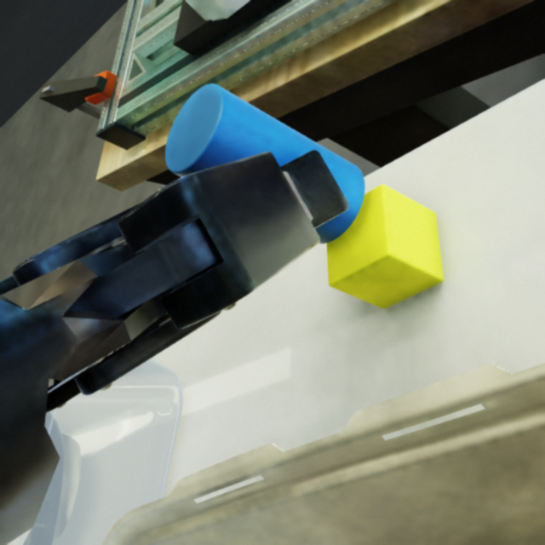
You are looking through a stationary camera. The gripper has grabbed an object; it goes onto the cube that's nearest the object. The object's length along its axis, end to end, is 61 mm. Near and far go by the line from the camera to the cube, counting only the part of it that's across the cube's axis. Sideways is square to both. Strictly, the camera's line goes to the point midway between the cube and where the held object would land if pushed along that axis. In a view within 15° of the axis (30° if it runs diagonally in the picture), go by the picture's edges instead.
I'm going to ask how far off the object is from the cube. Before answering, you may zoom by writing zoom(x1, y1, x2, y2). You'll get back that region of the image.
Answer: zoom(170, 40, 470, 340)
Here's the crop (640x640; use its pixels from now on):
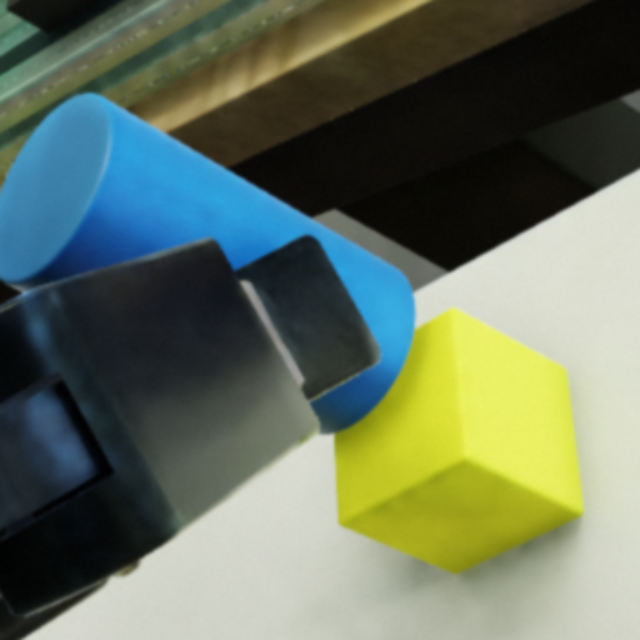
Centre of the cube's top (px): [393, 415]
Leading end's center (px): [350, 349]
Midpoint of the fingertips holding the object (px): [265, 342]
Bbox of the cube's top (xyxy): [328, 302, 466, 527]
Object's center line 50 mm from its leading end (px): [107, 218]
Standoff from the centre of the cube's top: 3.0 mm
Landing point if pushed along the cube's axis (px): [363, 356]
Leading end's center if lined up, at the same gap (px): [380, 409]

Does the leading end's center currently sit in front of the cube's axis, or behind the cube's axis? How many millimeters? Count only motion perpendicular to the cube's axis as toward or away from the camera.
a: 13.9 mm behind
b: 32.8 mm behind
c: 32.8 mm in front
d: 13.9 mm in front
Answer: a

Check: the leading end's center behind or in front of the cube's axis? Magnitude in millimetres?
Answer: Behind, 13.9 mm
